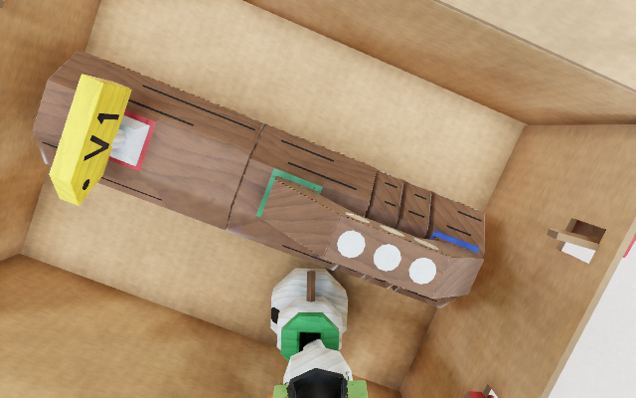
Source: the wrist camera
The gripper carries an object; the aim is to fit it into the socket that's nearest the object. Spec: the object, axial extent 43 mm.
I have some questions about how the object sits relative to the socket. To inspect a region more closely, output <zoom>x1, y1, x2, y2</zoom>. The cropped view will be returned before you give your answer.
<zoom>280, 298, 380, 398</zoom>
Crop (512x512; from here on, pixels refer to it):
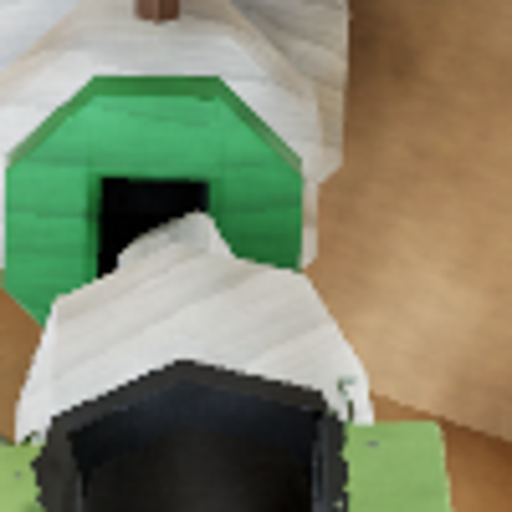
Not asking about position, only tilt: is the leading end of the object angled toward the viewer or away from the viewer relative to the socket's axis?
toward
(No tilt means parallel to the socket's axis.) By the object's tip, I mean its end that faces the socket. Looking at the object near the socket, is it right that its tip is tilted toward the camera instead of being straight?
Yes
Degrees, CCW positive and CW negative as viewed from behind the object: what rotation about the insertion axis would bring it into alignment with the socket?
-30°
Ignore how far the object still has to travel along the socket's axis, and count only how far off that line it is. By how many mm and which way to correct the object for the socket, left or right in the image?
3 mm left
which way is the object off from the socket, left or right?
right
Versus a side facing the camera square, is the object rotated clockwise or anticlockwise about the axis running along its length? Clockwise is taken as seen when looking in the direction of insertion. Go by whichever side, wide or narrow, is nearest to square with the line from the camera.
anticlockwise
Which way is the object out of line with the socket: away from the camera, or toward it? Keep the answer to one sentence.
It is out of line toward the camera.
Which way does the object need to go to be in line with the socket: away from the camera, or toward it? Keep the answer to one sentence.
It needs to go away from the camera.
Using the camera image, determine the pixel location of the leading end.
(184, 246)
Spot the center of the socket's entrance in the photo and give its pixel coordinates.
(153, 235)
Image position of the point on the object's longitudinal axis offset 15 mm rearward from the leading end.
(190, 370)
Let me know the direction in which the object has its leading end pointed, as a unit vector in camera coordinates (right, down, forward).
[-0.04, -0.31, 0.95]
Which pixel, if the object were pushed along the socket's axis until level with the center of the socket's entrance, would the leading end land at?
(183, 225)
